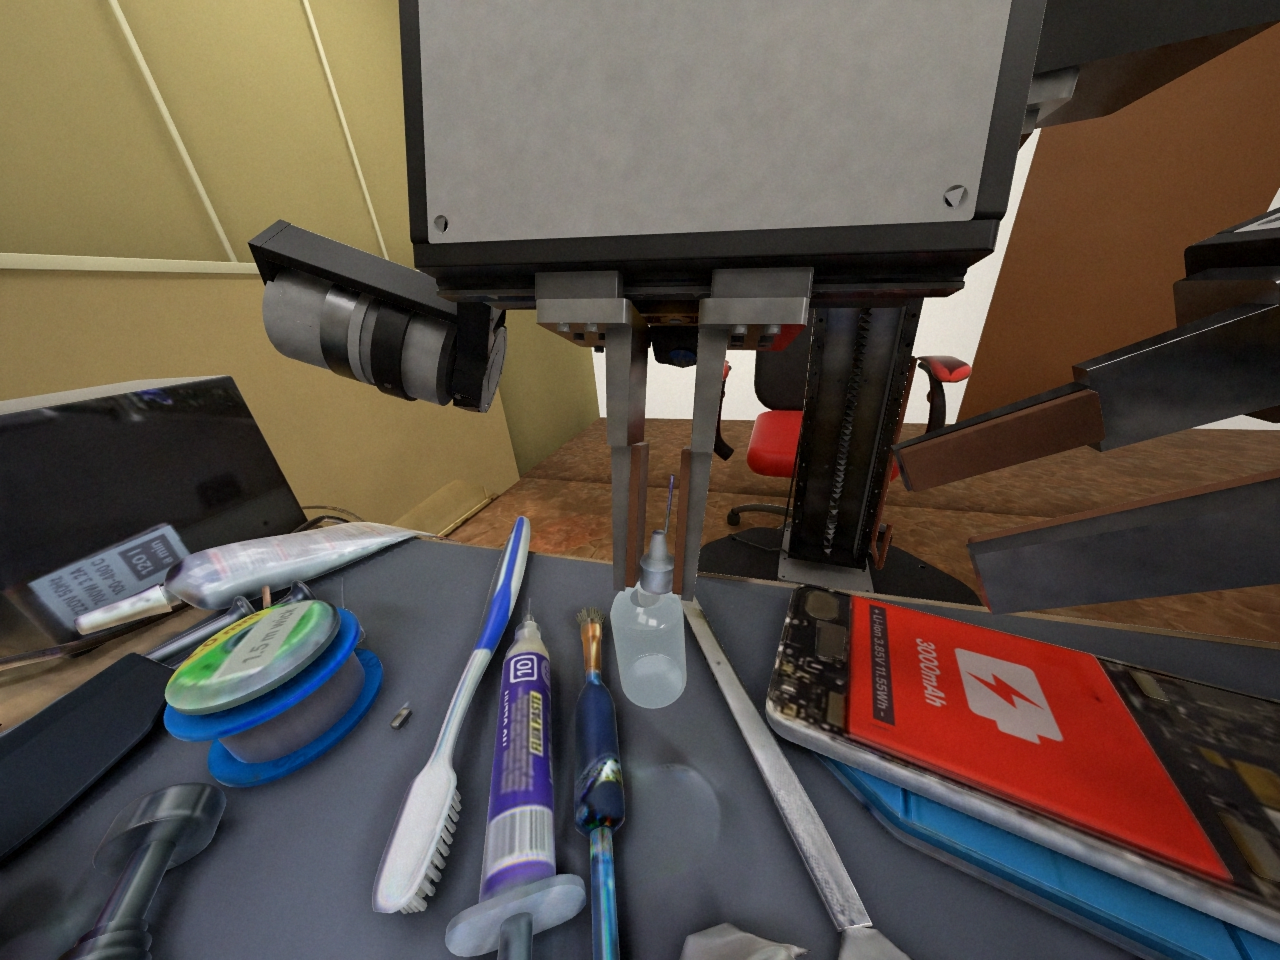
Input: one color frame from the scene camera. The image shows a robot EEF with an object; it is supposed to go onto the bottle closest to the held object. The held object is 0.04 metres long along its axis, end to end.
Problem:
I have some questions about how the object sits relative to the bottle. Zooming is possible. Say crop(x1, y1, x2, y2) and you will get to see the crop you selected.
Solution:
crop(570, 480, 720, 630)
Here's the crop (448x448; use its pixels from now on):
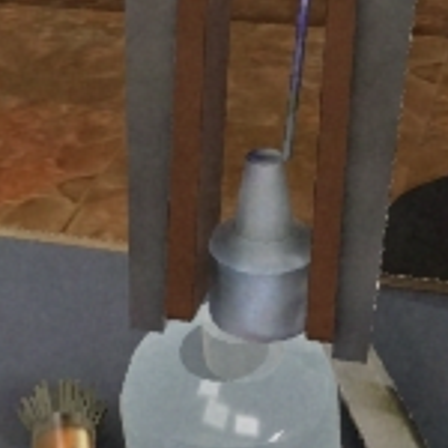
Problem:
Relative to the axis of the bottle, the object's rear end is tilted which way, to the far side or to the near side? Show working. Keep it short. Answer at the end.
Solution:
Lower end at (263, 307)
30 mm back along its center line: (264, 73)
If it were straight, that would be at (248, 85)
The difference has a component of 12.4 px to the far side
At about 4.67 px/mm, that's 12.4 / 4.67 = 2.7 mm
Its rear end leans asin(2.7 / 30) = 5° that way, so its lower end points to the near side
Answer: far side
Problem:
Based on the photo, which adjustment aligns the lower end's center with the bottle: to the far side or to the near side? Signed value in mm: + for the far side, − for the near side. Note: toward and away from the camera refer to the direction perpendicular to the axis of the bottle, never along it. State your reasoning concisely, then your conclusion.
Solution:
Lower end at (263, 307), bottle at (240, 314)
Gap along the axis ≈ 3.4 mm
Pushed straight on, it lands at (265, 330)
Its miss has a component of 18.0 px to the near side
Scale that way ≈ 5.77 px/mm
Offset = 18.0 / 5.77 = 3.1 mm
Answer: 3.1
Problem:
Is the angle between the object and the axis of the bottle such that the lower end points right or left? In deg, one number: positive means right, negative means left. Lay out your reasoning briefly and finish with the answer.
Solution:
Lower end at (263, 307)
30 mm back along its center line: (264, 73)
If it were straight, that would be at (248, 85)
The difference has a component of 18.0 px right
At about 9.39 px/mm, that's 18.0 / 9.39 = 1.9 mm
Its rear end leans asin(1.9 / 30) = 4° that way, so its lower end points left
Answer: -4
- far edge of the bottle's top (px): (238, 287)
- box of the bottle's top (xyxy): [200, 287, 280, 342]
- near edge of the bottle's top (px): (242, 342)
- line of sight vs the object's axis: 54°
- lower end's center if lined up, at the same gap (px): (238, 291)
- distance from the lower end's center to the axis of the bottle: 4.2 mm
